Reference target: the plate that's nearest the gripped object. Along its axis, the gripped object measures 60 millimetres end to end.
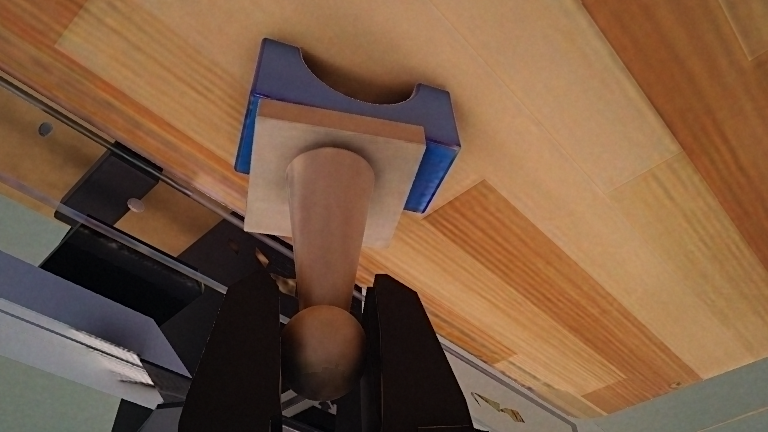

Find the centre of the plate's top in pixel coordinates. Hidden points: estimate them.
[329, 191]
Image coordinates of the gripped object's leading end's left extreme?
[285, 174]
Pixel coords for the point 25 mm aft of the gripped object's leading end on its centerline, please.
[327, 254]
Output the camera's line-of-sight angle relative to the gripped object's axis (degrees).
49
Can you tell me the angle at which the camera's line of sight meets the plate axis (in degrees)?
43
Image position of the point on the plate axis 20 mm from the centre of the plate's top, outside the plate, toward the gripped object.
[327, 244]
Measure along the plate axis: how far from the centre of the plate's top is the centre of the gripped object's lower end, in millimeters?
2.6 mm
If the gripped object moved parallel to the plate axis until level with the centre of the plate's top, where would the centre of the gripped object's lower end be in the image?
[330, 170]
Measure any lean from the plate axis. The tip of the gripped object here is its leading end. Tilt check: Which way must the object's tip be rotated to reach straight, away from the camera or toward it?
The tip must be rotated 8° away from the camera.
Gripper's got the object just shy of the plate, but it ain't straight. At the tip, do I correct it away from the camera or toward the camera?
Away
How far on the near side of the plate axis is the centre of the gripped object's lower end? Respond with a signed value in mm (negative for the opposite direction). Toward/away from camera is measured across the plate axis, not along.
8.1
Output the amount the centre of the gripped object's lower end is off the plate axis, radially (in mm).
8.1
